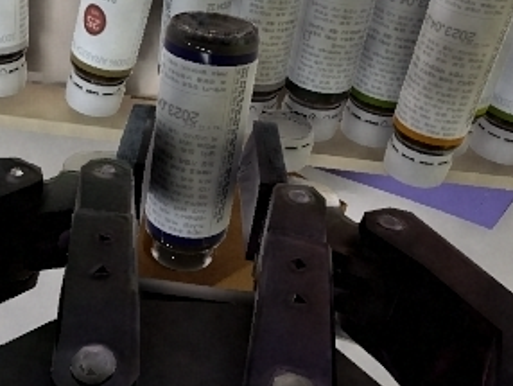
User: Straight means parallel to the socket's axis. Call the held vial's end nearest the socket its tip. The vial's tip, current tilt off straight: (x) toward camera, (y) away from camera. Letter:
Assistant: x
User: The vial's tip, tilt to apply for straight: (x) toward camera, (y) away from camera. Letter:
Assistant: y
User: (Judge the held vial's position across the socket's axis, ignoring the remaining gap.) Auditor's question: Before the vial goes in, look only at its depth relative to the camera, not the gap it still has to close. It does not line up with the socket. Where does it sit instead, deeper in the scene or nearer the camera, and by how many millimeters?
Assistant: Nearer the camera, 16 mm
